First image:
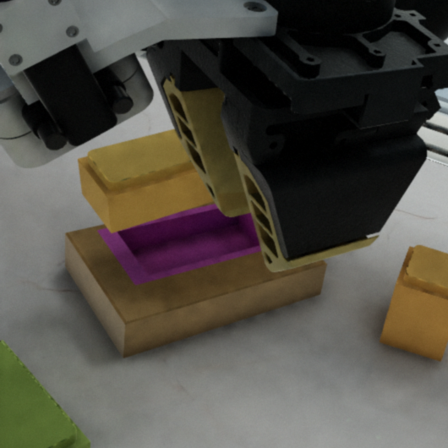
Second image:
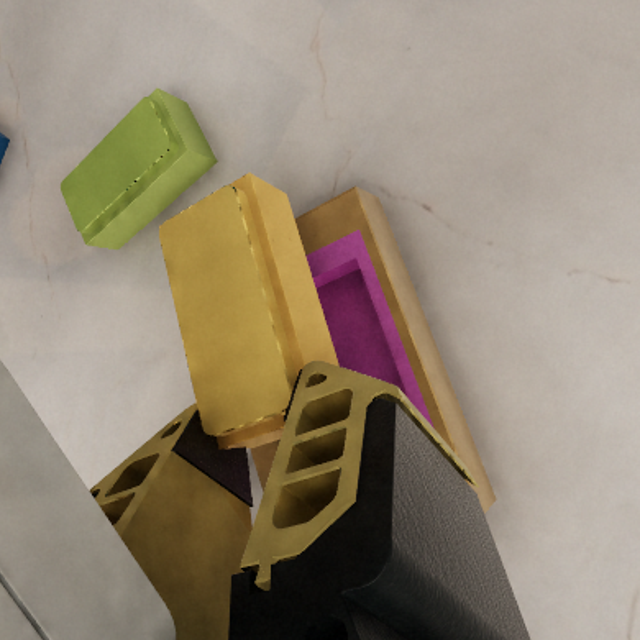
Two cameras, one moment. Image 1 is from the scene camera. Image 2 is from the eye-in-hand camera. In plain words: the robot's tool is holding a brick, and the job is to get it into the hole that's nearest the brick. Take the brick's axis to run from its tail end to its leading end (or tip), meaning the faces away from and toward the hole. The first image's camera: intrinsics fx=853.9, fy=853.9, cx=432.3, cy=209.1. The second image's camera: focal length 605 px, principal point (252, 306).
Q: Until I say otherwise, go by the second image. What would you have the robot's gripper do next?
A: Swing the brick's tail end 6.0° down in the image, pivoting on its leading end. Move the brick 1.84 cm down in the image and 0.66 cm toward the camera. Then push it straight in.
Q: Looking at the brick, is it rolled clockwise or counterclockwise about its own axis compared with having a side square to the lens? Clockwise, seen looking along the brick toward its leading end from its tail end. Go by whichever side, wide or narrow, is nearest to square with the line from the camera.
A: counterclockwise
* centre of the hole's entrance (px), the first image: (198, 236)
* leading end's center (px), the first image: (165, 192)
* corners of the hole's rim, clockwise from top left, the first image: (116, 231), (241, 203), (275, 241), (148, 275)
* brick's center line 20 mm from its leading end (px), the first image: (163, 156)
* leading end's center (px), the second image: (269, 318)
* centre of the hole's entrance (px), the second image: (343, 377)
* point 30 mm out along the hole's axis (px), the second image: (298, 384)
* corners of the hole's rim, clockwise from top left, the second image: (267, 299), (356, 257), (434, 469), (331, 495)
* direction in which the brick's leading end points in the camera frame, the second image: [0.55, 0.14, 0.83]
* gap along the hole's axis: 3.20 cm
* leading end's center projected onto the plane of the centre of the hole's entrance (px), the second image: (320, 320)
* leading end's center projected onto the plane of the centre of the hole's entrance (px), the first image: (161, 247)
